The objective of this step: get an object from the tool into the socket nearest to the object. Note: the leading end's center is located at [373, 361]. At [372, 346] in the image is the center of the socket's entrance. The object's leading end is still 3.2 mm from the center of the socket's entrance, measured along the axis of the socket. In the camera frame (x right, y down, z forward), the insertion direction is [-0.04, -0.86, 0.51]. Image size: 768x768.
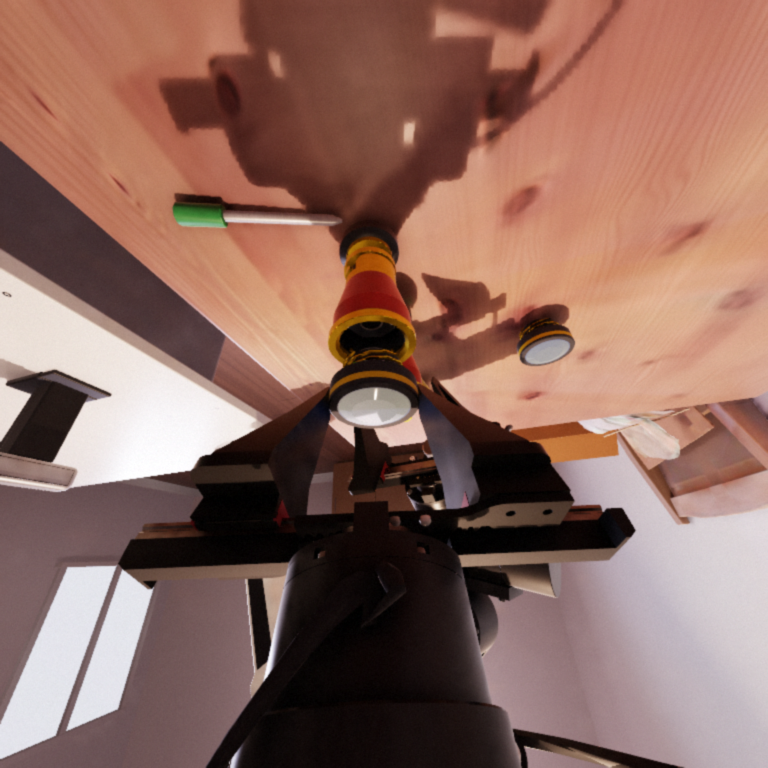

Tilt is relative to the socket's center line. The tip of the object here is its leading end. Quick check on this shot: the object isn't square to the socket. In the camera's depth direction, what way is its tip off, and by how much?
Away from the camera, 4.9°
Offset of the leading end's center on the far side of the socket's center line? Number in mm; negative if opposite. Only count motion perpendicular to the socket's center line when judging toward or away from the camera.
11
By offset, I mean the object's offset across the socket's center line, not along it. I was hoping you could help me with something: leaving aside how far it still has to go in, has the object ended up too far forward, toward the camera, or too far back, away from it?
back
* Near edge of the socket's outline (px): [371, 321]
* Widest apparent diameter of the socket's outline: 71 px
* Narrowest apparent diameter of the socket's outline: 44 px
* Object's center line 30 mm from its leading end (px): [374, 401]
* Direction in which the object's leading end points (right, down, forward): [-0.04, -0.81, 0.58]
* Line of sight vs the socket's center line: 51.9°
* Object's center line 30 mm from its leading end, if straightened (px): [374, 403]
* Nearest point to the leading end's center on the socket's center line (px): [372, 350]
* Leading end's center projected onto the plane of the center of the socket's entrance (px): [373, 357]
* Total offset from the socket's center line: 11 mm
